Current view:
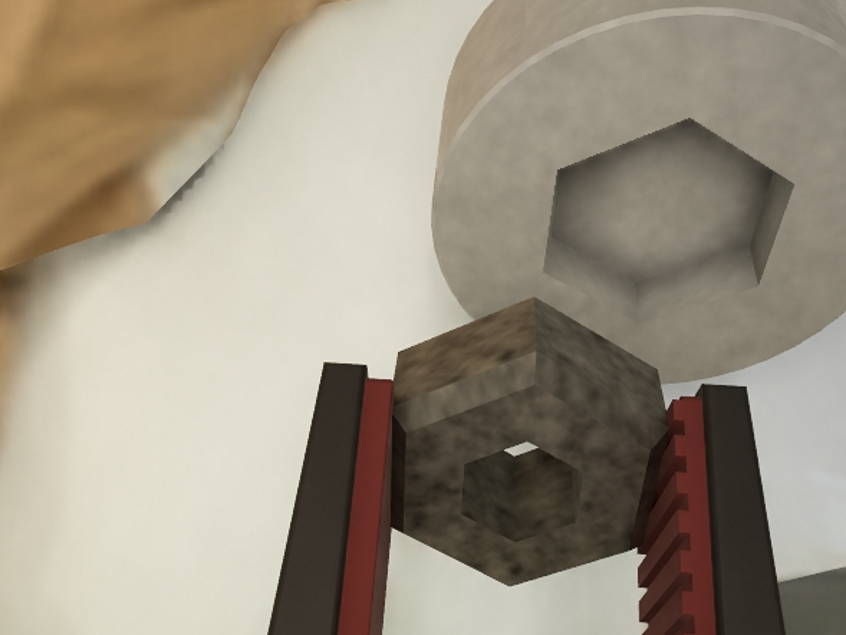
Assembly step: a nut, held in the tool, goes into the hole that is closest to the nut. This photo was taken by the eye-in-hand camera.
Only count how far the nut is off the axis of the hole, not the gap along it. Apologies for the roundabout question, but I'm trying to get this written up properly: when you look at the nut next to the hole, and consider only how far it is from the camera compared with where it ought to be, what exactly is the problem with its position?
It's too far from the camera
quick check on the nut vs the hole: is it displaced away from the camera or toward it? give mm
away from the camera, 2.2 mm
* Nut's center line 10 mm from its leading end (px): [520, 461]
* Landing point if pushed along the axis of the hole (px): [522, 253]
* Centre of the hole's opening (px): [661, 230]
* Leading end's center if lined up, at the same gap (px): [683, 389]
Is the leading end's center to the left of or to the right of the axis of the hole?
Left
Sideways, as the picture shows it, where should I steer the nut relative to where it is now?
Further right
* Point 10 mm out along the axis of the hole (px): [668, 278]
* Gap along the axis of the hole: 30.0 mm
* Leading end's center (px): [519, 409]
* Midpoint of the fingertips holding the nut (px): [523, 441]
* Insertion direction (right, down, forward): [0.09, -0.73, 0.68]
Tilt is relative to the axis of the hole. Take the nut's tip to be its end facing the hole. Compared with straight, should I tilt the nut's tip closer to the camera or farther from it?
Closer to the camera.
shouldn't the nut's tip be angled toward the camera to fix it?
yes
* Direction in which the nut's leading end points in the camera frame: [0.09, -0.58, 0.81]
